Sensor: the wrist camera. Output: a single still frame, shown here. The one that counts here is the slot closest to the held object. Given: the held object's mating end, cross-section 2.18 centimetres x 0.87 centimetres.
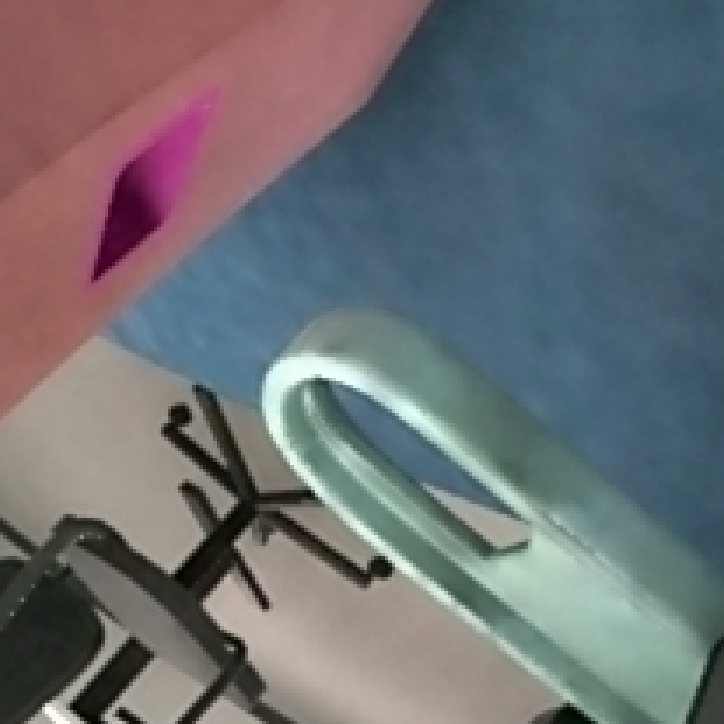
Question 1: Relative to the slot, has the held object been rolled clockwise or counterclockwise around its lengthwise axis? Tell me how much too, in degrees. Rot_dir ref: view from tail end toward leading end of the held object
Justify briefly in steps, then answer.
Across its leading end, its midline runs from [265, 370] to [314, 320]
Matched to the slot, that would run from [262, 374] to [317, 316]
So it's rolled about 12° clockwise
So: clockwise, 12 degrees

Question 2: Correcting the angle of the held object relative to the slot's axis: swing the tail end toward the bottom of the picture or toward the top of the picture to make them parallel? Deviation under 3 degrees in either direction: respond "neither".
neither

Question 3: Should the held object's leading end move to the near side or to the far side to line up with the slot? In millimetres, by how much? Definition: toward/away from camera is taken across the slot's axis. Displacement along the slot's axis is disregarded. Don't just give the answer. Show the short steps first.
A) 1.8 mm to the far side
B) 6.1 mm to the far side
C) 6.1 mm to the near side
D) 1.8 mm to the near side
Leading end at [290, 344], slot at [145, 199]
Gap along the axis ≈ 21.0 mm
Pushed straight in, it lands at [132, 189]
Its miss has a component of 16.1 px to the near side
Scale that way ≈ 2.66 px/mm
Offset = 16.1 / 2.66 = 6.1 mm
So: B

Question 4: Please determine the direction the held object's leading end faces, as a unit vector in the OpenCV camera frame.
[-0.75, -0.66, -0.02]

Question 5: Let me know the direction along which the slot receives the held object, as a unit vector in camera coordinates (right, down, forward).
[-0.73, -0.68, -0.02]
